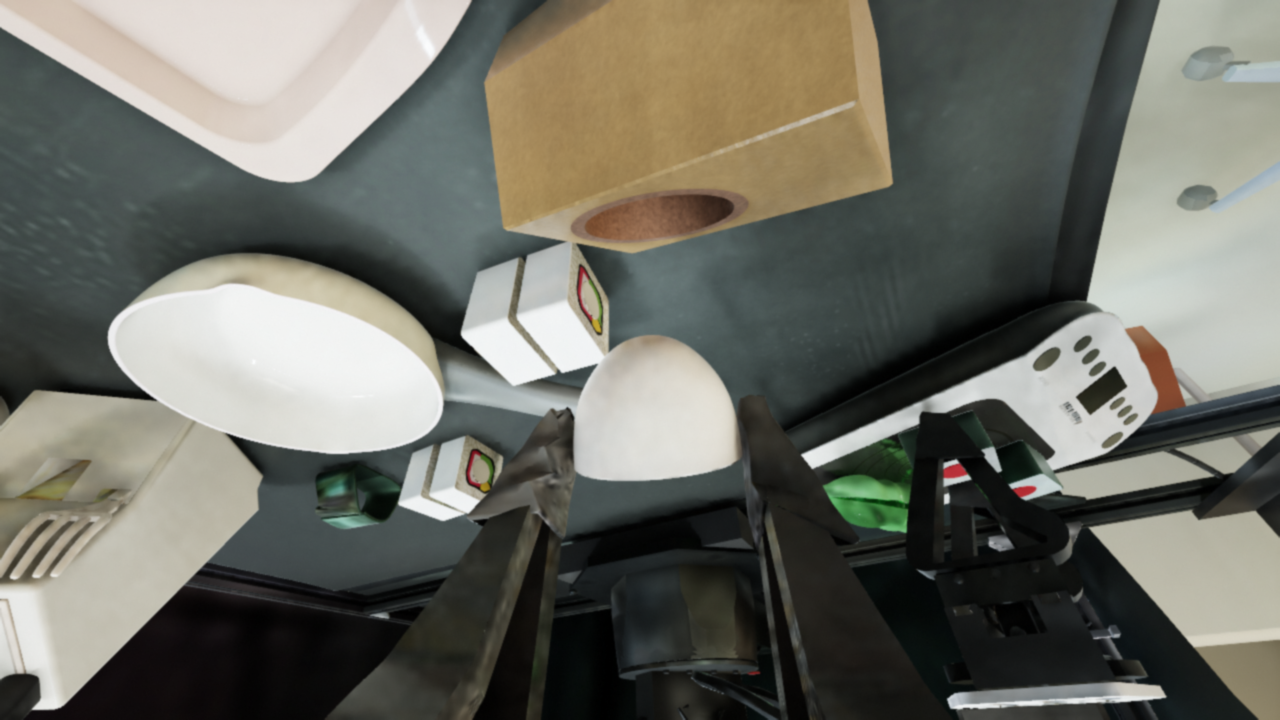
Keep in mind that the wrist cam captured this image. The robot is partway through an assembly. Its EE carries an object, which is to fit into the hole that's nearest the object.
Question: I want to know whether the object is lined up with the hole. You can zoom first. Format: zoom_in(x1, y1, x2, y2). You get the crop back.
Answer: zoom_in(400, 0, 900, 500)
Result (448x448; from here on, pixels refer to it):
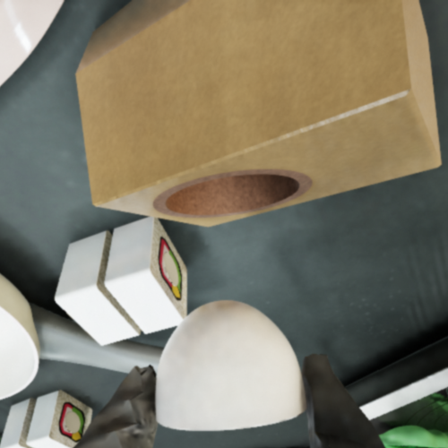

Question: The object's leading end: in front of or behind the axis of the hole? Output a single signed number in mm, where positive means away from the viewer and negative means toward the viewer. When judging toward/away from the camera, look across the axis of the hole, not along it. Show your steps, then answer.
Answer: Leading end at (221, 300), hole at (231, 197)
Gap along the axis ≈ 29.4 mm
Pushed straight in, it lands at (207, 190)
Its miss has a component of 10.8 px toward the viewer
Scale that way ≈ 1.0 px/mm
Offset = 10.8 / 1.0 = 10.8 mm
Answer: -10.8

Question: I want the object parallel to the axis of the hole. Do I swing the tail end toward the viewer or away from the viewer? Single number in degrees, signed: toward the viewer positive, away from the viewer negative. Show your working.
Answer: If it were straight, the object would be seen about 89° from end-on
It's seen about 86° from end-on
Its tail end leans 89 - 86 = 3° toward the viewer, so its leading end points away from the viewer
Answer: -3

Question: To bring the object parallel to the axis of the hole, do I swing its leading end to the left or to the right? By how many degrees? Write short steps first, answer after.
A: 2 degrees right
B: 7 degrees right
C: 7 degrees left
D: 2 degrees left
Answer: Leading end at (221, 300)
30 mm back along its center line: (231, 413)
If it were straight, that would be at (234, 412)
The difference has a component of 3.5 px to the left
At about 3.76 px/mm, that's 3.5 / 3.76 = 0.9 mm
Its tail end leans asin(0.9 / 30) = 2° that way, so its leading end points to the right
Answer: D

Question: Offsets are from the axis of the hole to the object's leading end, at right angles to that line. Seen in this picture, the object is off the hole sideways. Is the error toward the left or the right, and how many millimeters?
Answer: Toward the left, 6.4 mm

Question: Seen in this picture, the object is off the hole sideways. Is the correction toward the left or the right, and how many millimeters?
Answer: Toward the right, 6.4 mm

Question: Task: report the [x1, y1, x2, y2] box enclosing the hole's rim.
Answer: [165, 174, 299, 215]

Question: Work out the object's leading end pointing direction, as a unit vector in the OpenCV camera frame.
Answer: [-0.09, -1.00, 0.03]

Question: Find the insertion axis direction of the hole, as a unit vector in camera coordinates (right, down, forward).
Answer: [-0.12, -0.99, -0.03]
